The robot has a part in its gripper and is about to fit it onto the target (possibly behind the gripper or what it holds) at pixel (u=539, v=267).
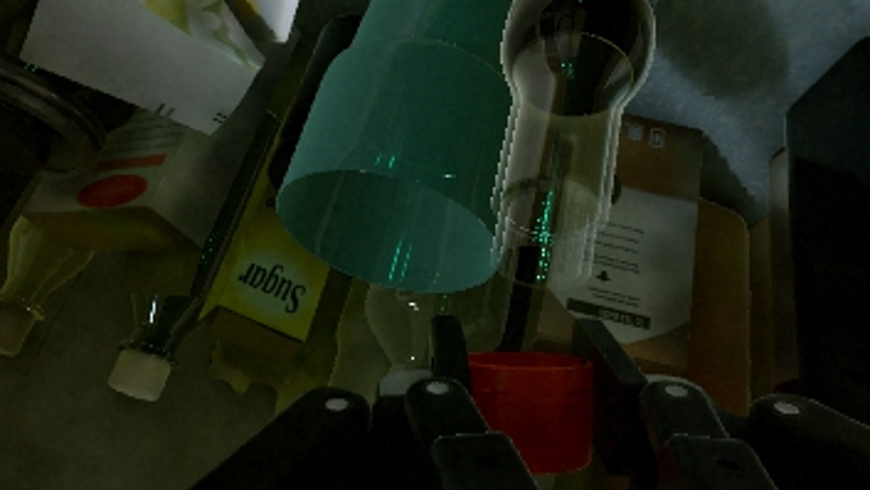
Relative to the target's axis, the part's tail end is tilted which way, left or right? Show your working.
Leading end at (523, 359)
20 mm back along its center line: (522, 445)
If it were straight, that would be at (509, 443)
The difference has a component of 13.9 px right
At about 4.47 px/mm, that's 13.9 / 4.47 = 3.1 mm
Its tail end leans asin(3.1 / 20) = 9° that way, so its leading end points left
Final answer: right
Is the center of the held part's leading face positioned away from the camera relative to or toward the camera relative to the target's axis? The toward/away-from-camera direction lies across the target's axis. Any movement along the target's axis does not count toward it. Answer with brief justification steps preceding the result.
Leading end at (523, 359), target at (539, 267)
Gap along the axis ≈ 26.7 mm
Pushed straight on, it lands at (539, 261)
Its miss has a component of 5.4 px toward the camera
Scale that way ≈ 1.84 px/mm
Offset = 5.4 / 1.84 = 2.9 mm
Final answer: toward
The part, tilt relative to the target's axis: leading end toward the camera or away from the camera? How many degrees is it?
toward, 27 degrees
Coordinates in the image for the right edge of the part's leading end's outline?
(592, 362)
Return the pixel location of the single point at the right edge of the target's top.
(590, 275)
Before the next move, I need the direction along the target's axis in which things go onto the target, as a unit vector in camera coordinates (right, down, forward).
[0.24, -0.85, 0.46]
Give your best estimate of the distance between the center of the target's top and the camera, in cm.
17.3 cm
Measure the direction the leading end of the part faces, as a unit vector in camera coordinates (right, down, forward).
[0.02, -1.00, 0.05]
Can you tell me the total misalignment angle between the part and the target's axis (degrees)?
28 degrees
